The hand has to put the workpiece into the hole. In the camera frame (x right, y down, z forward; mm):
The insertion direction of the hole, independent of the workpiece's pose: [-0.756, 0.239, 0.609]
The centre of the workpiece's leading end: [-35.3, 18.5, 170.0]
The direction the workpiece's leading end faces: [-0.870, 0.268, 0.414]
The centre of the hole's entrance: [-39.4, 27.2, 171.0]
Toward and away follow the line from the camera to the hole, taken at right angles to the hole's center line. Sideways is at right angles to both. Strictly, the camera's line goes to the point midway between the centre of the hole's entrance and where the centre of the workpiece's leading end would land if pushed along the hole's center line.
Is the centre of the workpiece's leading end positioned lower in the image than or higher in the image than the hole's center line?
Higher
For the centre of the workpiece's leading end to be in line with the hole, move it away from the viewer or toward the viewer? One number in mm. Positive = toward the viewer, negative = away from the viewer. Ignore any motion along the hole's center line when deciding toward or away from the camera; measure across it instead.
+2.5
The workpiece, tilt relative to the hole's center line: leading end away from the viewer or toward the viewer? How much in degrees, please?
Toward, 13 degrees
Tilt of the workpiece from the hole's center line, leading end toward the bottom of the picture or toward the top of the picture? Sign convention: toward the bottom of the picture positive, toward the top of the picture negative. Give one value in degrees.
+1
